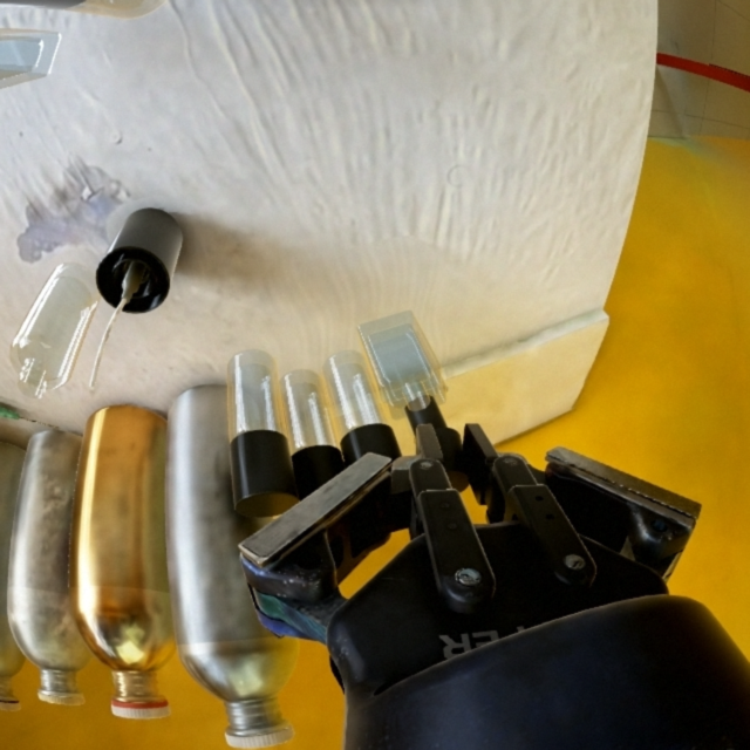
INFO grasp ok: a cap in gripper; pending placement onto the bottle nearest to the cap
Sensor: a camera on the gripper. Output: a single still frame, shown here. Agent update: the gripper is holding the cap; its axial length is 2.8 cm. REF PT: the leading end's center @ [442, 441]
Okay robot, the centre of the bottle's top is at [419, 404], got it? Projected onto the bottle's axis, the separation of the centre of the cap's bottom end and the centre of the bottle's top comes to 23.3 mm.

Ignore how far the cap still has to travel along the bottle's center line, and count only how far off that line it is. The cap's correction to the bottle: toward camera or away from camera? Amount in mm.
Toward camera, 3.4 mm.
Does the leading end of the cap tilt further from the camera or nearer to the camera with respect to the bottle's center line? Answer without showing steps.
Further
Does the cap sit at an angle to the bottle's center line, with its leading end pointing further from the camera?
Yes
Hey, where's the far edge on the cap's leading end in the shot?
[446, 453]
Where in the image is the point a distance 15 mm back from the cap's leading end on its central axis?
[446, 463]
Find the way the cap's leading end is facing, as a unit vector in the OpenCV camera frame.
[0.00, -0.58, 0.81]
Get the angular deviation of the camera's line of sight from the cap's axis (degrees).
47
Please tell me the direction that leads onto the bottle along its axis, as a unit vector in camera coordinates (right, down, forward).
[-0.27, -0.74, 0.61]
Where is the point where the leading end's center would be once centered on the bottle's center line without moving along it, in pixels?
[435, 441]
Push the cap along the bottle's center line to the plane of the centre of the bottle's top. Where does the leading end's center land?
[426, 404]
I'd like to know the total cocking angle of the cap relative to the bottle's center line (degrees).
22
